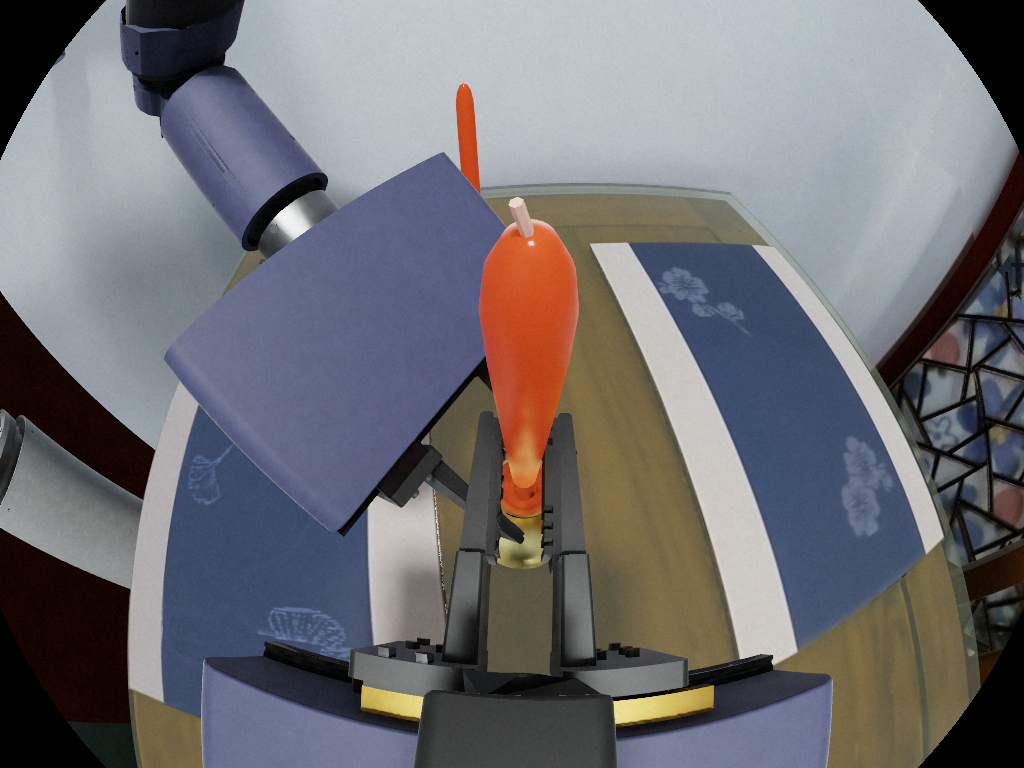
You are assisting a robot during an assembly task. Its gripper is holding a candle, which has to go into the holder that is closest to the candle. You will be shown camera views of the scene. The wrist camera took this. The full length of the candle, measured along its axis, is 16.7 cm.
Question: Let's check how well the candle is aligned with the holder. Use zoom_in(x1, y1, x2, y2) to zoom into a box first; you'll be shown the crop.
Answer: zoom_in(450, 400, 590, 540)
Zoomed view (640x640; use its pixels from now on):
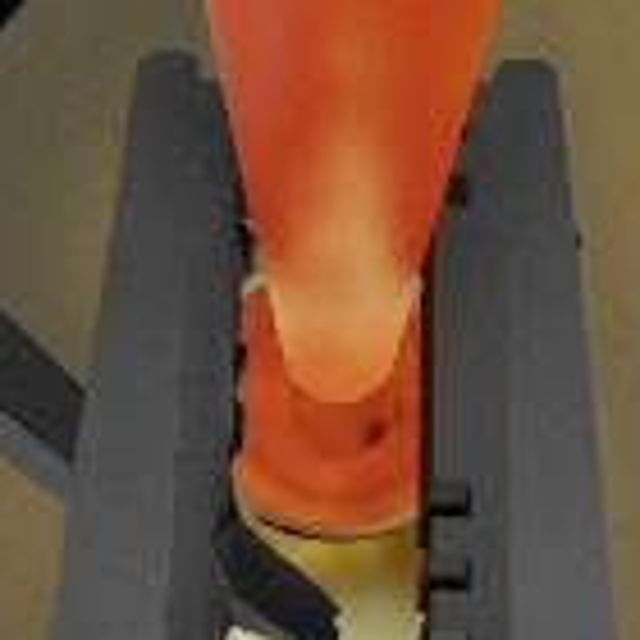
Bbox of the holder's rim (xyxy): [203, 267, 477, 520]
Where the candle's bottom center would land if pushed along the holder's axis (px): (337, 394)
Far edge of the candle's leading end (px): (342, 295)

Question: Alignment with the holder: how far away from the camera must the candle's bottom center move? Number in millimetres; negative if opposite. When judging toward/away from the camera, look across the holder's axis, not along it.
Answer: 0.5

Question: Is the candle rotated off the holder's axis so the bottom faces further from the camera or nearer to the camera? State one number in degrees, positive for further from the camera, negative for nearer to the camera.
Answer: 16

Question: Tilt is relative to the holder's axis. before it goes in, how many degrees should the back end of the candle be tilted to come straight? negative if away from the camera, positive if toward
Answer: -16°
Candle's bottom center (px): (339, 349)
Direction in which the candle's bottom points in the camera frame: [0.03, 0.34, 0.94]
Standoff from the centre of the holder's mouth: 13.5 mm
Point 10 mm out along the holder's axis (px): (341, 357)
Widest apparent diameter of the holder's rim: 274 px
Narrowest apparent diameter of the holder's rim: 252 px
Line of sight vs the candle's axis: 6 degrees
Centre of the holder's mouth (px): (340, 390)

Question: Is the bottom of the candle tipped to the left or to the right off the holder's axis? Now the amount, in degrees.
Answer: 0 degrees
